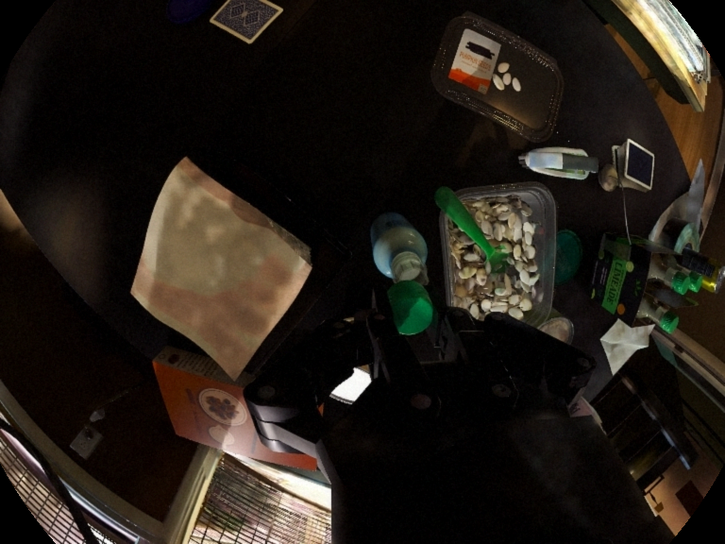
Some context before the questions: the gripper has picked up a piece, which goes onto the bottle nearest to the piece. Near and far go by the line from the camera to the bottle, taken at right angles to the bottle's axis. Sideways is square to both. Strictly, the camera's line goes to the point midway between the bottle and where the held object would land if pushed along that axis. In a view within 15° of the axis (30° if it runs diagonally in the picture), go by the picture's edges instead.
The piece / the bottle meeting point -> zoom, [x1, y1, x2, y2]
[360, 240, 470, 350]
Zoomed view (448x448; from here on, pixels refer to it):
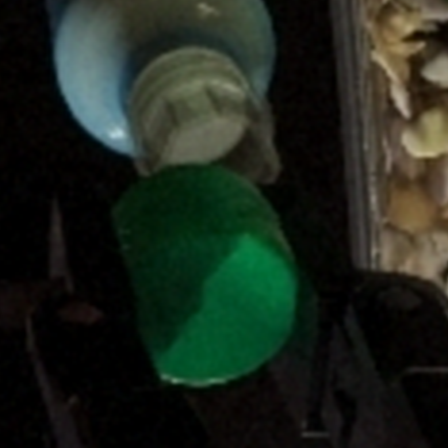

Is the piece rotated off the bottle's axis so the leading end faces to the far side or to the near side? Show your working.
If it were straight, the piece would be seen about 27° from end-on
It's seen about 32° from end-on
Its tail end leans 32 - 27 = 5° to the far side, so its leading end points to the near side
Answer: near side

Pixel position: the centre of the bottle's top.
(218,170)

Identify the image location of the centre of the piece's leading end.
(187,240)

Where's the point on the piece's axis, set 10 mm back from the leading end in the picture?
(199,277)

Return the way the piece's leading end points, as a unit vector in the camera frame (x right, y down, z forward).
[-0.04, -0.41, 0.91]

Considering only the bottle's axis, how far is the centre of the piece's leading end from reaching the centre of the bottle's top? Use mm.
21.4 mm

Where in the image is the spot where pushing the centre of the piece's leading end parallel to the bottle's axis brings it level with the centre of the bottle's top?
(168,183)
